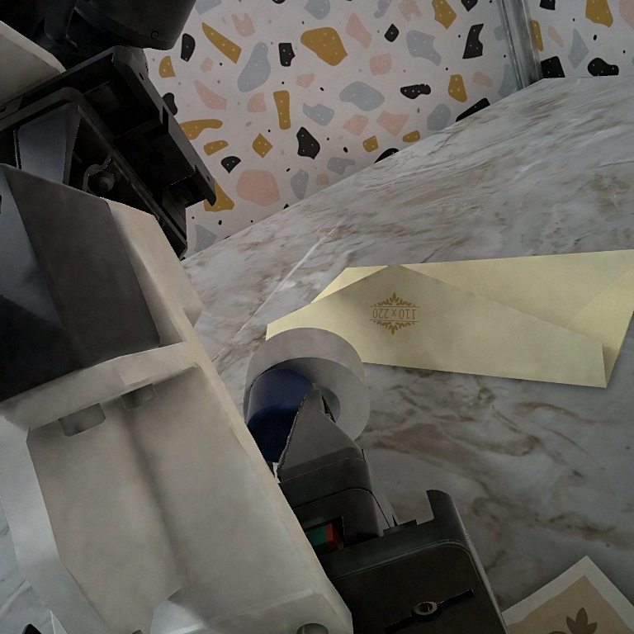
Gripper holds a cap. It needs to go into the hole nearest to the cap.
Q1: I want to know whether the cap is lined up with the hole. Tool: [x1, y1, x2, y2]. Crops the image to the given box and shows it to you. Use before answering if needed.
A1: [170, 270, 370, 470]
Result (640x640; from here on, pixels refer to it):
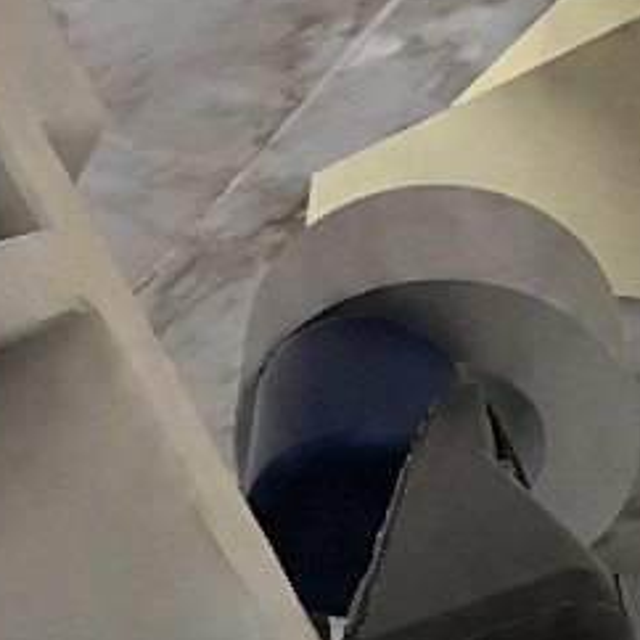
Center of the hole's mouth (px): [439, 450]
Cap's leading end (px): [362, 403]
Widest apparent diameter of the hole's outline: 216 px
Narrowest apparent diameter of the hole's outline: 171 px
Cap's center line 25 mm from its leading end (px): [357, 533]
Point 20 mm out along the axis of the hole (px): [444, 557]
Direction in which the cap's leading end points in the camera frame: [-0.04, -0.44, 0.90]
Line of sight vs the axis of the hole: 38°
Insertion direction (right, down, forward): [-0.05, -0.46, 0.88]

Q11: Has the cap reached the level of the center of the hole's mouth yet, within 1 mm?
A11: Yes
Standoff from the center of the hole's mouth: 1 mm
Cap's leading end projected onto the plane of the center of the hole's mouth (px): [362, 398]

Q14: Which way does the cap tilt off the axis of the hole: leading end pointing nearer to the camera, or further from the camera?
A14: Further

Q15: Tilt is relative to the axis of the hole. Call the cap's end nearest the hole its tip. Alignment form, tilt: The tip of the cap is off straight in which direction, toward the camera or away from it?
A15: The tip is off straight by 2° away from the camera.

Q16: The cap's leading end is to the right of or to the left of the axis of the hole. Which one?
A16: Left

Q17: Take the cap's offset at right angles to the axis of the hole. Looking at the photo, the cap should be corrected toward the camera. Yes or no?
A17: No

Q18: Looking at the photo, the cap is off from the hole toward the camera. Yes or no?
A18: Yes
